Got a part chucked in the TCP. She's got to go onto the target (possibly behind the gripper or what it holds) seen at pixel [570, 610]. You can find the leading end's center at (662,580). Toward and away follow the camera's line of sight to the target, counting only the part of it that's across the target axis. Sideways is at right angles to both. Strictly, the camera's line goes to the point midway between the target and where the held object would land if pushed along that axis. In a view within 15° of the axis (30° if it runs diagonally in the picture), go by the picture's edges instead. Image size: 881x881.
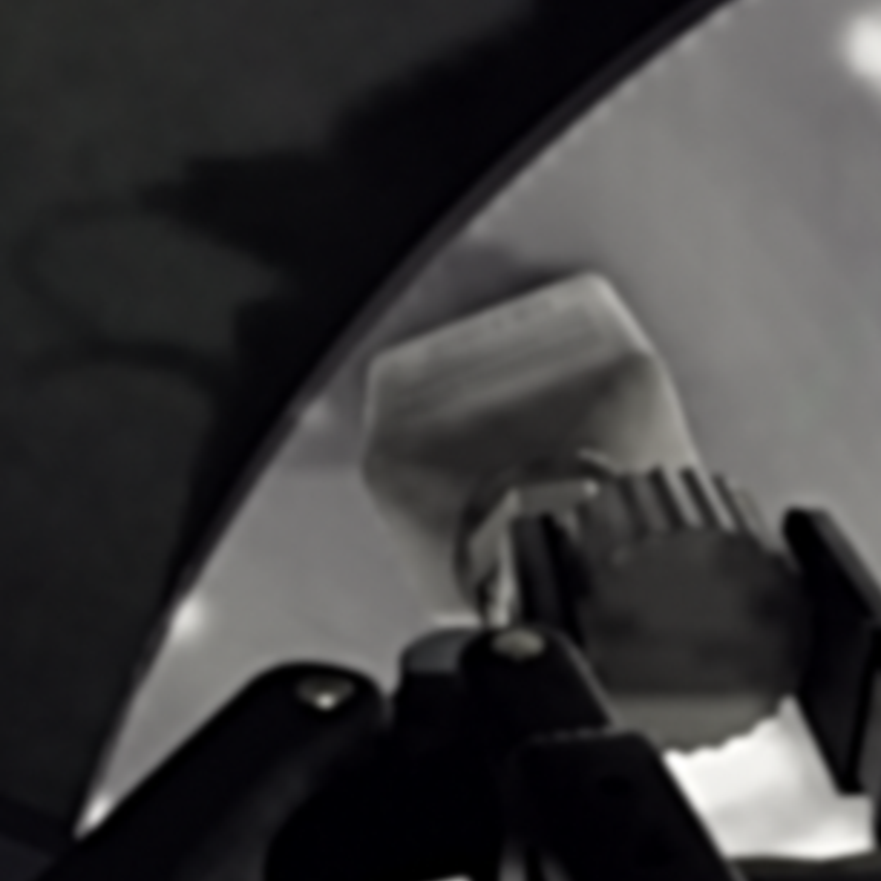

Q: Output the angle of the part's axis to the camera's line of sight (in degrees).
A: 28

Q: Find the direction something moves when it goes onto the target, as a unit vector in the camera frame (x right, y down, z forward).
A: [0.01, -0.46, 0.89]

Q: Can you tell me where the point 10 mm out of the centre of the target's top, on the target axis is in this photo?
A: (578,643)

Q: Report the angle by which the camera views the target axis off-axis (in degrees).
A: 27

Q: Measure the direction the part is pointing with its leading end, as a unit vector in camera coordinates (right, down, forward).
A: [0.01, -0.47, 0.88]

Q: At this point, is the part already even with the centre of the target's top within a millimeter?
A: no

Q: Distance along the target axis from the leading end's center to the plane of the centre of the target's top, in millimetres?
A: 9 mm

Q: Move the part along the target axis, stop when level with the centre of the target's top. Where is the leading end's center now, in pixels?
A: (651,552)

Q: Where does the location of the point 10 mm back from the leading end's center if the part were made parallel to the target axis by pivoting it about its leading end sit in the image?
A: (676,614)

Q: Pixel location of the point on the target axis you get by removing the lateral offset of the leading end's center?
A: (577,639)

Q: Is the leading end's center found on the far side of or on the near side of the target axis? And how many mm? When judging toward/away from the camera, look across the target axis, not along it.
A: 4 mm to the near side

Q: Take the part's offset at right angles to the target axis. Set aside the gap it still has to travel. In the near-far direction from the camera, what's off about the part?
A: It's too near the camera.

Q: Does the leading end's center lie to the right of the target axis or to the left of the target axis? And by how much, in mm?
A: 13 mm right

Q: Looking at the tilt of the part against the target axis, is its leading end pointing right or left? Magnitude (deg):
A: 0°
